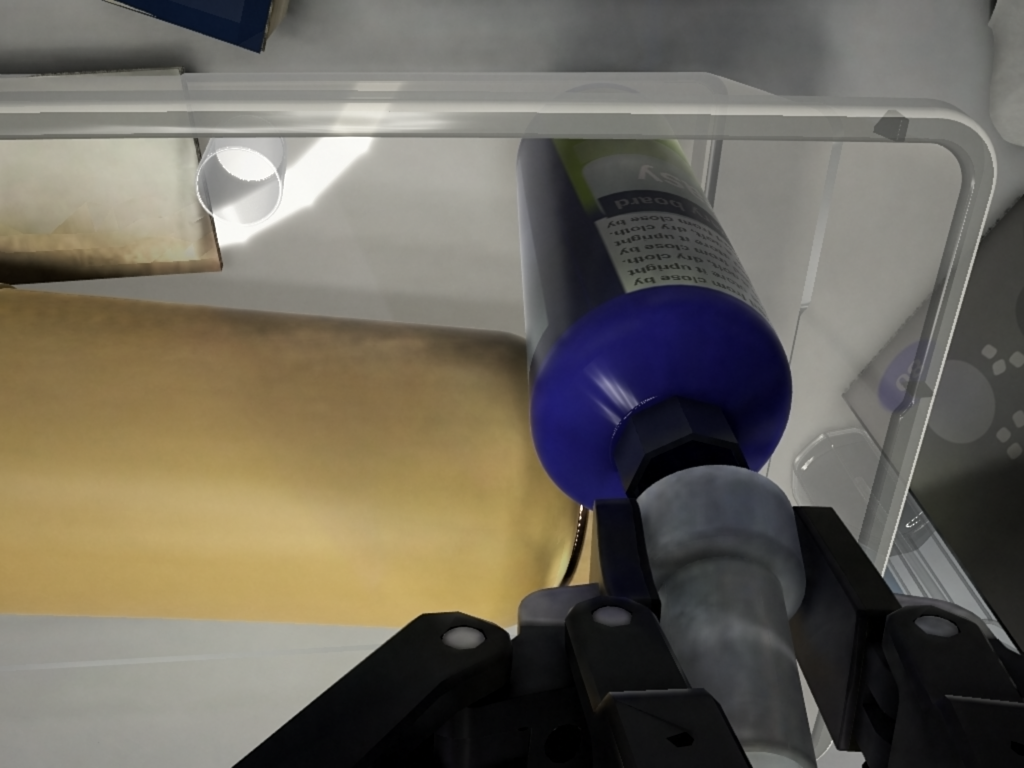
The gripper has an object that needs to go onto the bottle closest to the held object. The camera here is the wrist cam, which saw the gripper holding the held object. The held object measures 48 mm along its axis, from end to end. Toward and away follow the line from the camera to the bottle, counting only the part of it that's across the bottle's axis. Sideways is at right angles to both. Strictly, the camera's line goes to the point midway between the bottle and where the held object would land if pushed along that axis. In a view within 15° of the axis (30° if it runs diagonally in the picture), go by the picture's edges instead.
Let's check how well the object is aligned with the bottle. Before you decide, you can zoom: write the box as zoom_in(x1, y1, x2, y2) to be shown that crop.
zoom_in(460, 288, 940, 768)
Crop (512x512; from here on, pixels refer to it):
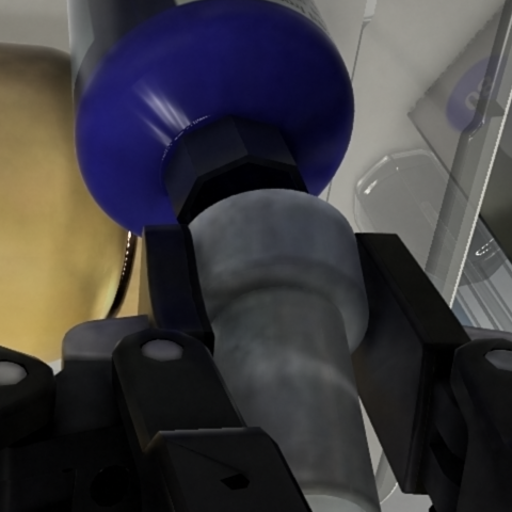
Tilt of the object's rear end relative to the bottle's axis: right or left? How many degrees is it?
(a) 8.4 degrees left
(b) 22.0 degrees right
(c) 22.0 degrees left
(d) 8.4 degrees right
a
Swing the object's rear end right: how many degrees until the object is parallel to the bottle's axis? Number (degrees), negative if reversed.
8.4
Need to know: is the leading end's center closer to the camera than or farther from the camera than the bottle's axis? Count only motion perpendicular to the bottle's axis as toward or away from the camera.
Farther
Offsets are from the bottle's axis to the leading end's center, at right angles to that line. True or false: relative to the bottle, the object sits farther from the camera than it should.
True
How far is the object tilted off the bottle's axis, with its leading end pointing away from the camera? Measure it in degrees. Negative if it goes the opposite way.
-0.9
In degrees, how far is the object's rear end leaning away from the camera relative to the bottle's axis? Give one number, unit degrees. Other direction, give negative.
0.9
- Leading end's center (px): [265, 254]
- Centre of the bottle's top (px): [245, 211]
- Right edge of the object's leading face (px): [353, 230]
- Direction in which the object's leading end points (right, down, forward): [0.02, -0.59, 0.81]
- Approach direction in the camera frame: [-0.11, -0.53, 0.84]
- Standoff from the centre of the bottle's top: 10 mm
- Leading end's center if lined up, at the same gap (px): [262, 250]
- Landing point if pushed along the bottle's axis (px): [248, 215]
